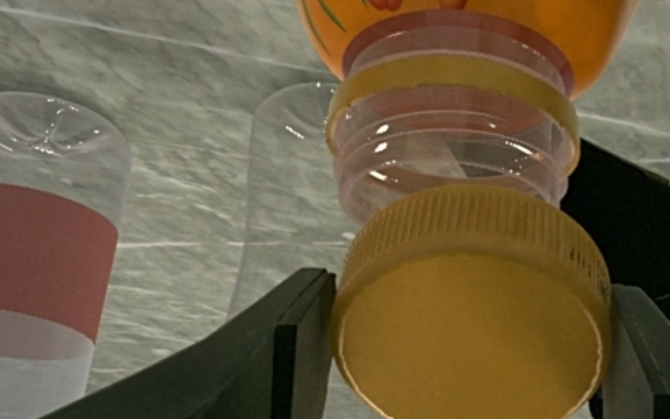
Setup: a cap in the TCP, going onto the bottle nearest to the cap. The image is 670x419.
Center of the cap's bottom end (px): (475, 294)
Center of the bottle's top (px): (448, 209)
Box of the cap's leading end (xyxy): [342, 183, 610, 387]
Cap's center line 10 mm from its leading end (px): (471, 340)
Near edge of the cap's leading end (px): (487, 184)
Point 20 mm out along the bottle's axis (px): (440, 332)
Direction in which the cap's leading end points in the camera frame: [0.02, -0.61, 0.79]
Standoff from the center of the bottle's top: 13.7 mm
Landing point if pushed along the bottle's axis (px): (480, 211)
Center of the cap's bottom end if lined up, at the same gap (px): (442, 292)

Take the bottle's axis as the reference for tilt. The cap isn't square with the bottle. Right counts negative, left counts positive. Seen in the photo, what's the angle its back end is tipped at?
2°

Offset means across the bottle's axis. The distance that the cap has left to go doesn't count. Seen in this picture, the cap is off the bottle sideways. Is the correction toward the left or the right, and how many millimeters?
Toward the left, 5.0 mm

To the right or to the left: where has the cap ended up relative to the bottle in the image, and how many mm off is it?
To the right, 5.0 mm

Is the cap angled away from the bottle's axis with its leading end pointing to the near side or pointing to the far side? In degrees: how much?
Far side, 29 degrees

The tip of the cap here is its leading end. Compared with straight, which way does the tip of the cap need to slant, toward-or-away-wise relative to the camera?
Toward the camera
